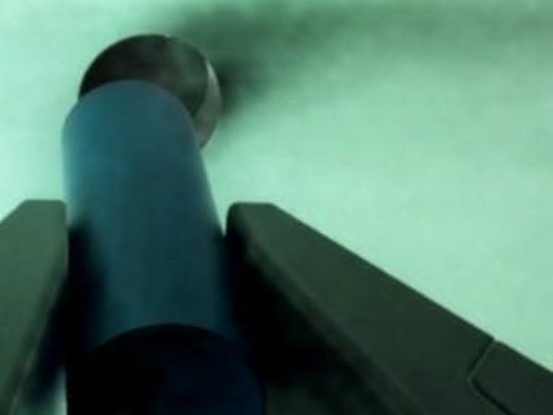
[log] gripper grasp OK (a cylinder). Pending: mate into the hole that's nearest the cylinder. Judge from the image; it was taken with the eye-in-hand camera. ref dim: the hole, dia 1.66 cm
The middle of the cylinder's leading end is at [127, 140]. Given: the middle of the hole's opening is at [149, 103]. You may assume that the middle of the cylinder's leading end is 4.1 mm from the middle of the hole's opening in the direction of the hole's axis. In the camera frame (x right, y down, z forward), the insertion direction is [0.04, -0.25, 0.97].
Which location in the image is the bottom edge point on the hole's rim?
[147, 171]

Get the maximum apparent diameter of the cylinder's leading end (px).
135

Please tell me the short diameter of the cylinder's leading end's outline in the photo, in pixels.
121

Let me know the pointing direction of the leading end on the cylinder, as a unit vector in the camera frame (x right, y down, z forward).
[0.01, -0.41, 0.91]

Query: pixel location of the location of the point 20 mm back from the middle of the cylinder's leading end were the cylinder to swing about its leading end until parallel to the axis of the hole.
[134, 194]

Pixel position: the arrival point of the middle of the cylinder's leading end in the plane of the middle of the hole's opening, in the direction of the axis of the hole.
[126, 131]

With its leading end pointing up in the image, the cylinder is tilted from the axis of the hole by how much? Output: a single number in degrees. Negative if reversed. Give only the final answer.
9.8

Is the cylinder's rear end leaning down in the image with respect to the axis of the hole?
yes

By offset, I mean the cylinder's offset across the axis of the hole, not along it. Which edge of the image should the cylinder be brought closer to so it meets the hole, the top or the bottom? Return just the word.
top

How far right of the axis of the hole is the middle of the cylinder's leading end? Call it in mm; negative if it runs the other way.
-2.6

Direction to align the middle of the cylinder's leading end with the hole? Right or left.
right

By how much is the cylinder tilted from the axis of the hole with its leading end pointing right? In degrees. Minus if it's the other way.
-1.8

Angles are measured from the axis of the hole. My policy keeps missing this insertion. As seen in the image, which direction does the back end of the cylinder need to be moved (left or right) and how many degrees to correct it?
Left, 1.8 degrees
